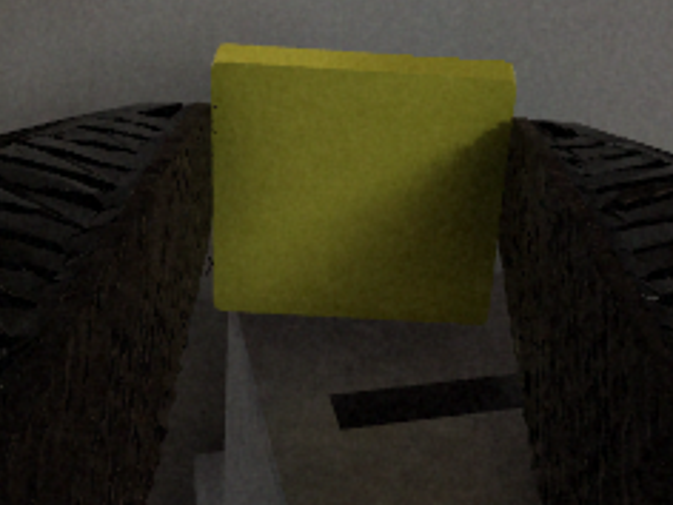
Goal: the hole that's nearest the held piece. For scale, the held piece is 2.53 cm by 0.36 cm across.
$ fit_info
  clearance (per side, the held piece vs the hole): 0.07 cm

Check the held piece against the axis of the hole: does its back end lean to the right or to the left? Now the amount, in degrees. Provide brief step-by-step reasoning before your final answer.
Leading end at (351, 306)
20 mm back along its center line: (362, 117)
If it were straight, that would be at (367, 115)
The difference has a component of 4.6 px to the left
At about 11.63 px/mm, that's 4.6 / 11.63 = 0.4 mm
Its back end leans asin(0.4 / 20) = 1° that way, so its leading end points to the right
Answer: left, 1°

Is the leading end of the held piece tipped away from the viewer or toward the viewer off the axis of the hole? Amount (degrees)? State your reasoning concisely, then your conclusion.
If it were straight, the held piece would be seen about 54° from end-on
It's seen about 53° from end-on
Its back end leans 54 - 53 = 1° toward the viewer, so its leading end points away from the viewer
Answer: away, 1°

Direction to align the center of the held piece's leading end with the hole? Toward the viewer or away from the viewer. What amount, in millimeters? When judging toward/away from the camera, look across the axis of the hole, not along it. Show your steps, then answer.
Leading end at (351, 306), hole at (471, 395)
Gap along the axis ≈ 7.4 mm
Pushed straight in, it lands at (346, 369)
Its miss has a component of 12.1 px away from the viewer
Scale that way ≈ 6.69 px/mm
Offset = 12.1 / 6.69 = 1.8 mm
Answer: toward, 1.8 mm

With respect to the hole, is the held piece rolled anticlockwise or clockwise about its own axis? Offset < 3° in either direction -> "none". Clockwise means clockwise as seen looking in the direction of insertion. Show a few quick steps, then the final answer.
Across its leading end, its midline runs from (216, 298) to (486, 313)
Matched to the hole, that would run from (216, 321) to (479, 291)
So it's rolled about 16° clockwise
Answer: clockwise

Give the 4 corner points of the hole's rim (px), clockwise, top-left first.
(328, 394), (588, 365), (609, 397), (340, 430)

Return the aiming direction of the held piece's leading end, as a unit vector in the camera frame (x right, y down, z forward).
[-0.07, 0.88, 0.48]

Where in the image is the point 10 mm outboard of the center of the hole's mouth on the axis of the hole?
(483, 309)

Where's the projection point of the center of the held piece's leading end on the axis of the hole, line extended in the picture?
(480, 332)

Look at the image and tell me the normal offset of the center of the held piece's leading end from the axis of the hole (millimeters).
12.3 mm
